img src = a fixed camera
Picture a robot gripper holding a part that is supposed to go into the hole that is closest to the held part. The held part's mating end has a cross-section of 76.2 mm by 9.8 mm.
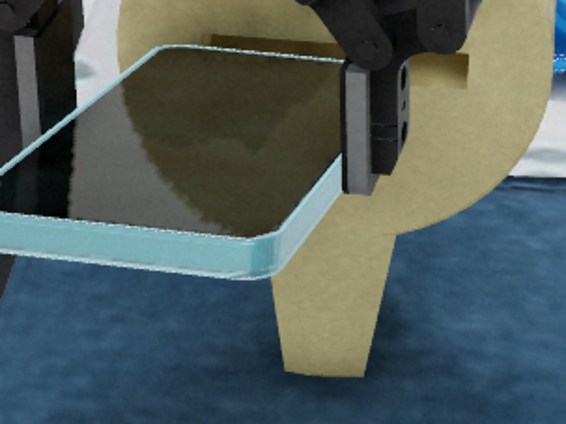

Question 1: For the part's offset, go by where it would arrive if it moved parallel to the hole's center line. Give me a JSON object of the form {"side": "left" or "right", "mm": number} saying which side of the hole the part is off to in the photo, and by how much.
{"side": "left", "mm": 13.1}
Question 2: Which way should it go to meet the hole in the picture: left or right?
Right
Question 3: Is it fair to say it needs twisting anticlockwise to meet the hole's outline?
No
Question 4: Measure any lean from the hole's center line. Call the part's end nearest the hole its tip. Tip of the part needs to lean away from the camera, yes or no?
No
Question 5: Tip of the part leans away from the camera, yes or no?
Yes
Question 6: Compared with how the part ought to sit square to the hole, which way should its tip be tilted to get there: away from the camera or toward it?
Toward it
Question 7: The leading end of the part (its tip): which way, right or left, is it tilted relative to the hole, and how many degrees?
Right, 10.9°
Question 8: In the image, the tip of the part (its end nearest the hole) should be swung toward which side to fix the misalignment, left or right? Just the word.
left
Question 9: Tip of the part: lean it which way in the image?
Left
